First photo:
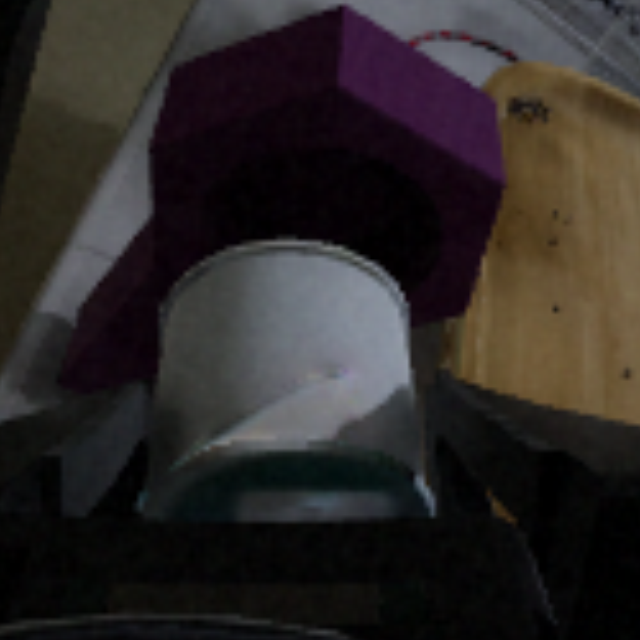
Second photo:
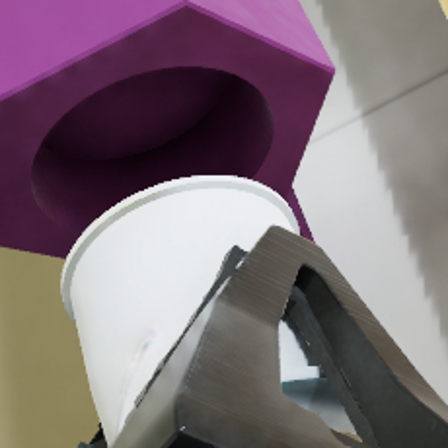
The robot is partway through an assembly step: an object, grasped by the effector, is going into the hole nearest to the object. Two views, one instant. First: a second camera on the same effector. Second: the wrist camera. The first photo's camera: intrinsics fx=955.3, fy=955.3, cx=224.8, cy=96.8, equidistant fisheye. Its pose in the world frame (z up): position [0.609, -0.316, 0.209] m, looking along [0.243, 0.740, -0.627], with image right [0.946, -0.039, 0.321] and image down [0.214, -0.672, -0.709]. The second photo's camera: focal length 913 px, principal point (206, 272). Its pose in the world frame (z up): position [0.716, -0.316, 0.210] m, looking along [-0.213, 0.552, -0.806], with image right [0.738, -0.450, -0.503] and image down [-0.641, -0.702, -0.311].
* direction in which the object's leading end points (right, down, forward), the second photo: [-0.29, -0.73, 0.61]
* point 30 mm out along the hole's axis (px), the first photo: (307, 355)
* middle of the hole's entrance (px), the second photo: (155, 161)
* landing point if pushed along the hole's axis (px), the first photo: (294, 245)

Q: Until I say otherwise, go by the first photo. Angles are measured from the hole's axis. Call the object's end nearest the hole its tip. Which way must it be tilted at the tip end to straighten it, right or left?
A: right

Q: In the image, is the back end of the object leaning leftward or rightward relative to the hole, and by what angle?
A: Rightward, 5°

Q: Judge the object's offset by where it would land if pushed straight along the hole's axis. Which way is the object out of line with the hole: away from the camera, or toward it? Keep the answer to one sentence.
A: It is out of line away from the camera.

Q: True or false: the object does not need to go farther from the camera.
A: True
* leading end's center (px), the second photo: (181, 265)
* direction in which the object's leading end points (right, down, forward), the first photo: [0.04, -0.55, 0.83]

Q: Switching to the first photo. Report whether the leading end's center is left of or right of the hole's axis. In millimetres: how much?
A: left, 5.0 mm

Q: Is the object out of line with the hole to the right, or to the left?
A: left
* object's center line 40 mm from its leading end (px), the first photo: (284, 503)
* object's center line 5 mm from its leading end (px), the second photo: (188, 284)
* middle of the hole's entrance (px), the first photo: (318, 240)
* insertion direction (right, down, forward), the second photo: [-0.31, -0.81, 0.50]
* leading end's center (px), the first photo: (284, 330)
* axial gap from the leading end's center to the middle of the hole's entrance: 22.9 mm
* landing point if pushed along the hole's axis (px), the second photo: (150, 178)
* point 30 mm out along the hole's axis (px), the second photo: (199, 278)

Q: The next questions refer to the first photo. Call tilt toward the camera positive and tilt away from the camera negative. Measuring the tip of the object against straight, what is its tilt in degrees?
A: -5°

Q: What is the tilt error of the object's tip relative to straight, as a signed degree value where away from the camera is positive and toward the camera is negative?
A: +5°
